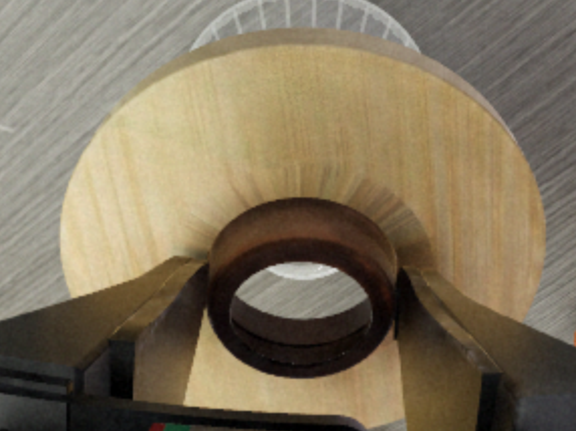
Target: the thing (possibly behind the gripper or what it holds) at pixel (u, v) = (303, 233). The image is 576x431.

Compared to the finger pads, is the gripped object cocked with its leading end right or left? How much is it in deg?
0°
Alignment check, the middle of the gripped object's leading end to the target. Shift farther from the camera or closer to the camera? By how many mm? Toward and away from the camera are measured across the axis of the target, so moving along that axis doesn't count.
4.0 mm farther
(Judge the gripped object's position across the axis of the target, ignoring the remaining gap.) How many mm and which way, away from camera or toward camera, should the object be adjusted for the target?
4.0 mm away from the camera.
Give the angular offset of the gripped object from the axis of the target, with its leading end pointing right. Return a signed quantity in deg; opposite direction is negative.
+1
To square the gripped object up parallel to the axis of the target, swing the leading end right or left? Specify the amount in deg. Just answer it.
1° left
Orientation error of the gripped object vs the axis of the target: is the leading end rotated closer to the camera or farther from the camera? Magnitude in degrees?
1° farther
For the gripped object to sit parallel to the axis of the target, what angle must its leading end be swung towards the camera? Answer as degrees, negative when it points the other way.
+1
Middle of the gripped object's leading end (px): (302,249)
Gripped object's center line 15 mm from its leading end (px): (301,285)
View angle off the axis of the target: 35°
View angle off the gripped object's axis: 35°
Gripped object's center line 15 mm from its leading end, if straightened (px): (302,285)
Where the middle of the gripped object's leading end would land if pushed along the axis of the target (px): (302,221)
